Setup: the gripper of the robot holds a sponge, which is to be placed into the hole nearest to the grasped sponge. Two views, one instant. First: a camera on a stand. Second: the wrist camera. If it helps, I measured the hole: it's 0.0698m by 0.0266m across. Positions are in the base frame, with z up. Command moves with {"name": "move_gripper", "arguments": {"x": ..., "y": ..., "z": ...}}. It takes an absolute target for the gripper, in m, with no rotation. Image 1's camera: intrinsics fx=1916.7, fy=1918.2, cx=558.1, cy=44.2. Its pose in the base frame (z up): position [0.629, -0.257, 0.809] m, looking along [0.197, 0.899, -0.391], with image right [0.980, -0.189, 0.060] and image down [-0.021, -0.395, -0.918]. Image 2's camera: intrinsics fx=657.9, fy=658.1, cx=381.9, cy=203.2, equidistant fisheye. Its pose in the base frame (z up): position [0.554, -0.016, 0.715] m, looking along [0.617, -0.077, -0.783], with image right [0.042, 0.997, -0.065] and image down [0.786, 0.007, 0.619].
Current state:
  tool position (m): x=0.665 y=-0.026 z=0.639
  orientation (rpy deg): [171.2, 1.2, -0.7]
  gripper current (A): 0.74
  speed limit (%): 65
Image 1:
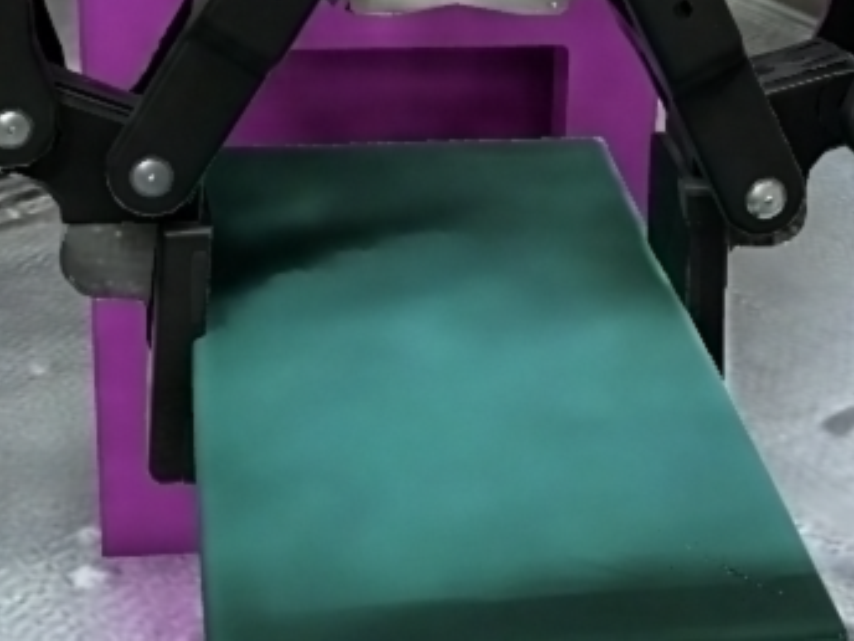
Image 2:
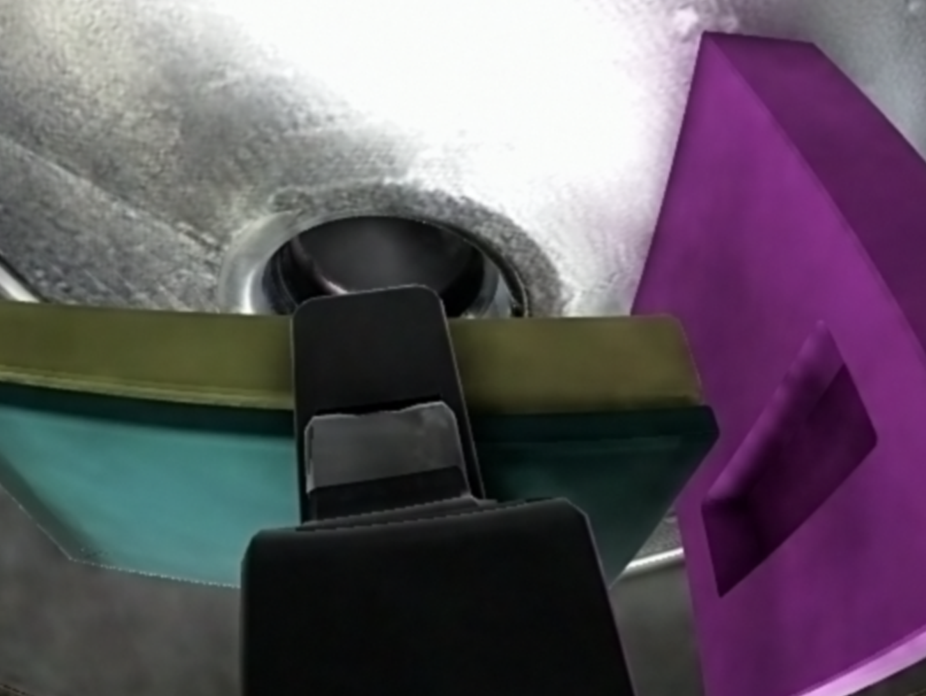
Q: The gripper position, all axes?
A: x=0.665 y=-0.026 z=0.639
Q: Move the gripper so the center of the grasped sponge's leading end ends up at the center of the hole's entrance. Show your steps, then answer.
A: Now at x=0.665 y=-0.026 z=0.639
Move by x=-0.001 y=0.025 z=0.005
x: 0.665 - 0.001 = 0.664
y: -0.026 + 0.025 = -0.001
z: 0.639 + 0.005 = 0.644
=> {"name": "move_gripper", "arguments": {"x": 0.664, "y": -0.001, "z": 0.644}}
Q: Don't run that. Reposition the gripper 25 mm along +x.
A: {"name": "move_gripper", "arguments": {"x": 0.690, "y": -0.026, "z": 0.639}}
